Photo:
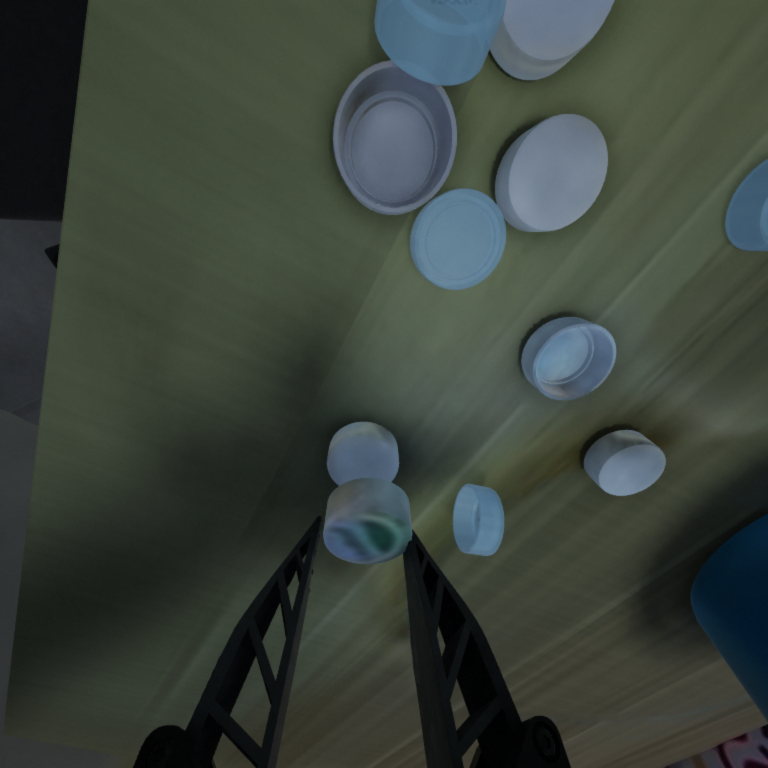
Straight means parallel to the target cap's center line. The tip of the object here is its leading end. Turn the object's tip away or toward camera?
away

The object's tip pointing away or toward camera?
toward

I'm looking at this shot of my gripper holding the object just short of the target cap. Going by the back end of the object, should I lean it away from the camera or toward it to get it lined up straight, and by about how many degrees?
Toward the camera, 5.9°

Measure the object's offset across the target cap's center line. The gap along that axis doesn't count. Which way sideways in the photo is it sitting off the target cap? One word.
right
